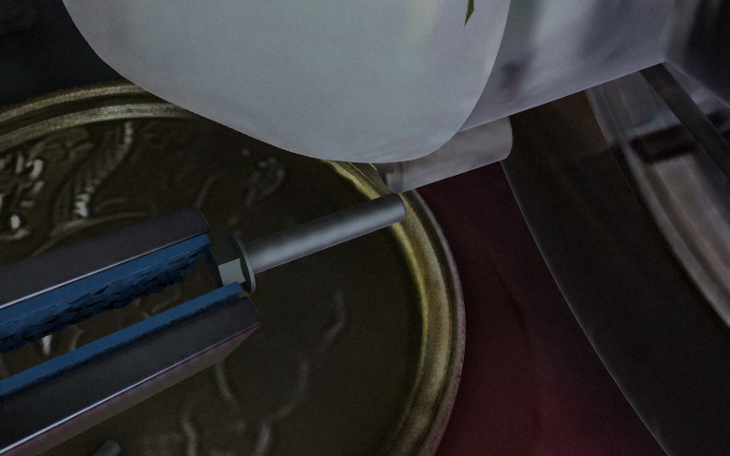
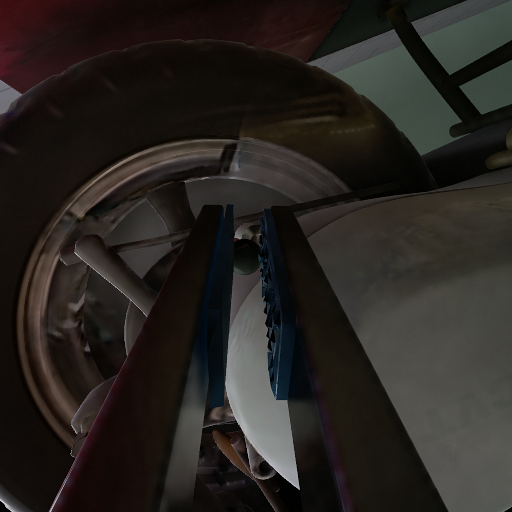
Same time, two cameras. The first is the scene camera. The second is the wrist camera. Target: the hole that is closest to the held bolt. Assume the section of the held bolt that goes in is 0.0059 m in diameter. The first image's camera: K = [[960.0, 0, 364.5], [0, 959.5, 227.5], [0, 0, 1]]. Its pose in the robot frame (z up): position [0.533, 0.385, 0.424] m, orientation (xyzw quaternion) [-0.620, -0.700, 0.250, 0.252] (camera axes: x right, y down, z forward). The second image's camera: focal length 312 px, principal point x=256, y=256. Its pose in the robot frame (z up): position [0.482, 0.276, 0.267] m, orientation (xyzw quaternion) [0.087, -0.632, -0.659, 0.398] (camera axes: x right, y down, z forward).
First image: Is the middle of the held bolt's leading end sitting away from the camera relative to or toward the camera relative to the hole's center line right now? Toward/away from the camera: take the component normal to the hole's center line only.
toward

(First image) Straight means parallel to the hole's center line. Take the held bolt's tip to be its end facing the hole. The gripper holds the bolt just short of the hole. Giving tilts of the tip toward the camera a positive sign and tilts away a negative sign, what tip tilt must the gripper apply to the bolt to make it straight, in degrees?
+2°

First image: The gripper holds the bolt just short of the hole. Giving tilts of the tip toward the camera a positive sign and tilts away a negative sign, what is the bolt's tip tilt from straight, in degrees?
-2°
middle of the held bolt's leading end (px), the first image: x=400, y=205
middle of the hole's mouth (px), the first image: x=385, y=158
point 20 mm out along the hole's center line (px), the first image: x=295, y=188
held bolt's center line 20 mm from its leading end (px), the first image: x=309, y=237
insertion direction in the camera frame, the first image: [0.89, -0.31, 0.33]
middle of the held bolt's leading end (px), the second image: x=234, y=244
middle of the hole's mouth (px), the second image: x=258, y=241
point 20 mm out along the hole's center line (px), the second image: x=267, y=245
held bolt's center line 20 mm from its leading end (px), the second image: x=239, y=250
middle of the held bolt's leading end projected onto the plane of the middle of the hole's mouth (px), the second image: x=234, y=244
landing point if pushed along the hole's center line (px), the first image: x=408, y=202
